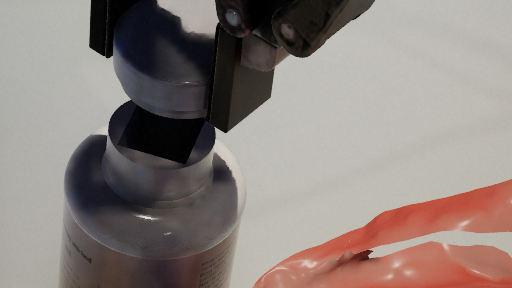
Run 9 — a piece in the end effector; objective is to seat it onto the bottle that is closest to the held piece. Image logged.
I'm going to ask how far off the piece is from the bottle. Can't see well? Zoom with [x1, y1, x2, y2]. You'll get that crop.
[50, 30, 290, 270]
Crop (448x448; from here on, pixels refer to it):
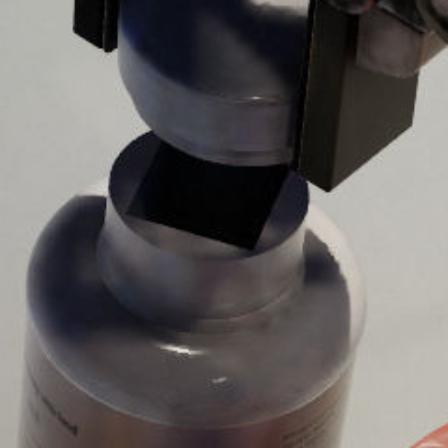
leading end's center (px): (244, 82)
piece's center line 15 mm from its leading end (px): (249, 12)
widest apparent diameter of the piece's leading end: 233 px
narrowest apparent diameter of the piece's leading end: 163 px
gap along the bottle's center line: 17.8 mm
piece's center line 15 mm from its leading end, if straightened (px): (254, 9)
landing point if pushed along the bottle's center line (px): (234, 165)
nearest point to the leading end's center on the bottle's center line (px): (219, 106)
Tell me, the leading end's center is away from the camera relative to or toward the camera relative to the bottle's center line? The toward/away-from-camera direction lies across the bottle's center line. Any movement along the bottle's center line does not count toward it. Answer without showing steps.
away
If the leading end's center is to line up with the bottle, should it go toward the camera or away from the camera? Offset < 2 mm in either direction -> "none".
toward
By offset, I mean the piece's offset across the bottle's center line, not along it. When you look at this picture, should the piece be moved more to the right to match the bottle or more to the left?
left
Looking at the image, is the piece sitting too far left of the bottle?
No
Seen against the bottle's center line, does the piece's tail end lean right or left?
left
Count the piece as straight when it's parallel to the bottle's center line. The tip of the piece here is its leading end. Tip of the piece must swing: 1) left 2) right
1
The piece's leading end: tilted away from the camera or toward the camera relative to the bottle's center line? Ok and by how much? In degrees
away, 2°
